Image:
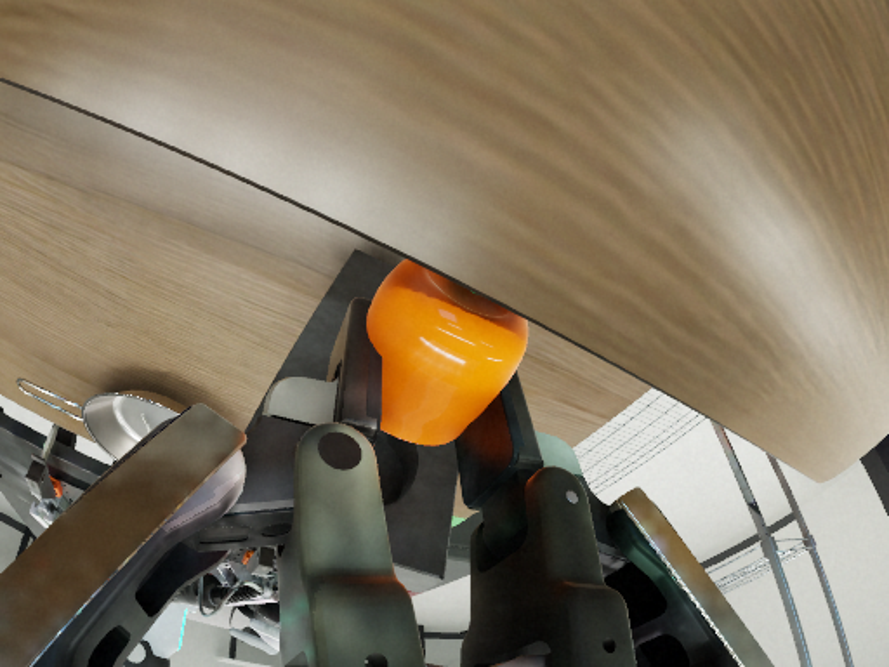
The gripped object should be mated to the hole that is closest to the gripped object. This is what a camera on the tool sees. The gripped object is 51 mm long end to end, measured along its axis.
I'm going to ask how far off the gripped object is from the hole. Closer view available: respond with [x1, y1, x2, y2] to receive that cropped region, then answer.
[160, 180, 580, 600]
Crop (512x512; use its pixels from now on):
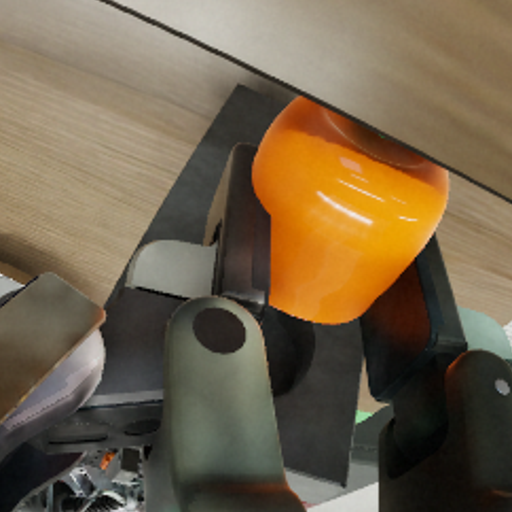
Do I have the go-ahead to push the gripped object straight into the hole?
Not yet. Shift the gripped object 1.8 mm left and 2.0 mm to the far side. Then slide it straight in.
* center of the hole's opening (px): [247, 330]
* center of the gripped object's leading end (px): [302, 258]
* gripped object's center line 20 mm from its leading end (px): [343, 189]
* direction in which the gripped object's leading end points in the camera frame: [-0.42, 0.68, 0.60]
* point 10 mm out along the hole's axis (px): [260, 310]
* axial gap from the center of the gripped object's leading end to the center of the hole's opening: 34.4 mm
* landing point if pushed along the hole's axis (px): [250, 339]
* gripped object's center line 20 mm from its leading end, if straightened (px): [345, 189]
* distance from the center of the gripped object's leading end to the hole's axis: 2.6 mm
